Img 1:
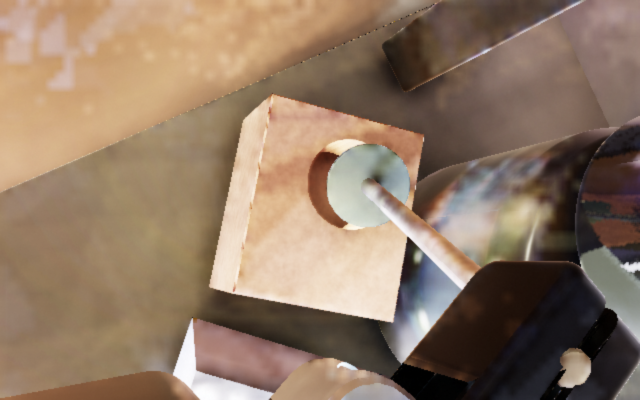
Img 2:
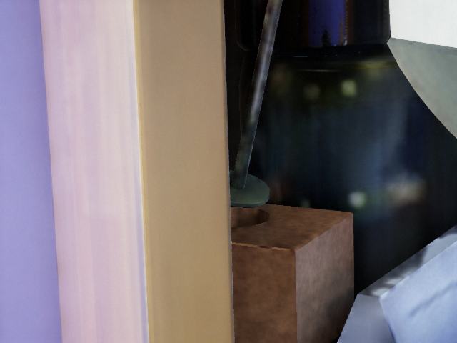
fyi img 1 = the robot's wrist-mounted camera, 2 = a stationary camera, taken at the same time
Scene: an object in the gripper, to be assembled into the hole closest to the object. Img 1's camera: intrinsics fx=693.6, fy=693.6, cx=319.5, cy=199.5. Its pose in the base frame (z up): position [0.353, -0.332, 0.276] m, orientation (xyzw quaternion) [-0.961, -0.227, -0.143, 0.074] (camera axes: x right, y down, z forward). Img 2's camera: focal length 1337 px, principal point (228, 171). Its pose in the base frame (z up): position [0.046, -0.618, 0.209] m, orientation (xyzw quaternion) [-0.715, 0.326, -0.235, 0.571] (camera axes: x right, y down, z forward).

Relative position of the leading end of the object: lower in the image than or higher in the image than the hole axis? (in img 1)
lower

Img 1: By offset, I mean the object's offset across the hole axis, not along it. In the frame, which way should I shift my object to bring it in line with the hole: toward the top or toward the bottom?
top

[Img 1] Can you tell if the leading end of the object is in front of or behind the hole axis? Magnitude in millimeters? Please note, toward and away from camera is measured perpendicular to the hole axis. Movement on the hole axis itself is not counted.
1.3 mm behind

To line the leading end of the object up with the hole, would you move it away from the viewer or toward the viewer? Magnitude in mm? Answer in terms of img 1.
1.3 mm toward

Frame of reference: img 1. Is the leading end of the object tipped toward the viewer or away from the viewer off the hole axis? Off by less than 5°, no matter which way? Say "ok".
away
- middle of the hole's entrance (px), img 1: (350, 184)
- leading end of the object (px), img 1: (367, 185)
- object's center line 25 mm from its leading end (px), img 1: (385, 201)
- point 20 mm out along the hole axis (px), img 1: (374, 177)
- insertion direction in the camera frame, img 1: [-0.31, 0.08, 0.95]
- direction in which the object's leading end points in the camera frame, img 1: [-0.12, -0.19, 0.97]
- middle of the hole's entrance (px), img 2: (233, 217)
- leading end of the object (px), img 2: (236, 190)
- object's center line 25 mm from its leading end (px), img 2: (248, 134)
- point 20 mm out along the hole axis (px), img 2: (231, 167)
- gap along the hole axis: 10.1 mm
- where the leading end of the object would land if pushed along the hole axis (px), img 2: (237, 216)
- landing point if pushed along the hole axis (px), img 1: (355, 188)

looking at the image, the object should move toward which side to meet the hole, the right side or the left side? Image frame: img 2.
the left side

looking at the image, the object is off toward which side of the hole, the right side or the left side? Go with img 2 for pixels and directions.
the right side
